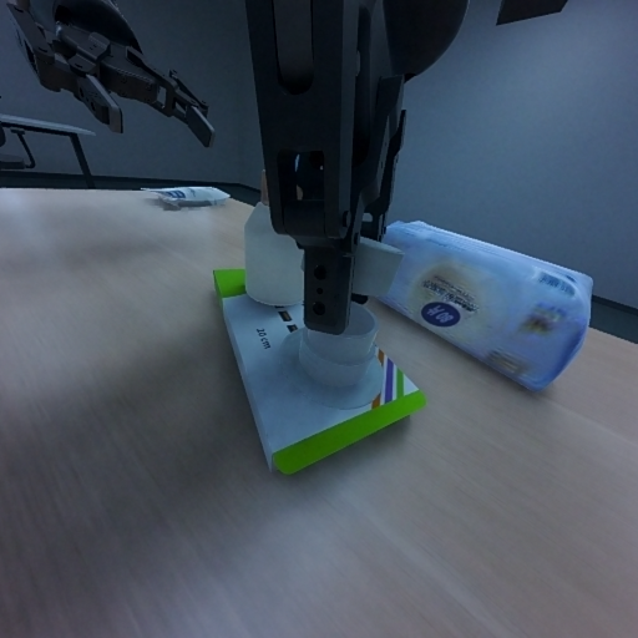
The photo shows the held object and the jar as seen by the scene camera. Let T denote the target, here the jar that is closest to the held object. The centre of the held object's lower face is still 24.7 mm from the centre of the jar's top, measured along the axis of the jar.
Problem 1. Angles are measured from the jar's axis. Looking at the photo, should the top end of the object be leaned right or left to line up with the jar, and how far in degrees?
Left, 3°

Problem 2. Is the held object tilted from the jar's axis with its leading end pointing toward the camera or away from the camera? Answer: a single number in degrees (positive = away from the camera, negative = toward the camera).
-10

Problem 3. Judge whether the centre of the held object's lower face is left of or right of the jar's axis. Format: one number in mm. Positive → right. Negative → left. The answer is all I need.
-7

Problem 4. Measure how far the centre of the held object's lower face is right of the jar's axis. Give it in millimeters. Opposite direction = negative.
-7
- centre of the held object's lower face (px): (344, 277)
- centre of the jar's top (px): (345, 316)
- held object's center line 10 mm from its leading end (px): (350, 261)
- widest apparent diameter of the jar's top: 69 px
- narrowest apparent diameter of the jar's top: 37 px
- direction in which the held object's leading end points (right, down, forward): [-0.25, 0.87, 0.42]
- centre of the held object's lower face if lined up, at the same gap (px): (355, 281)
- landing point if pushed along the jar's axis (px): (336, 312)
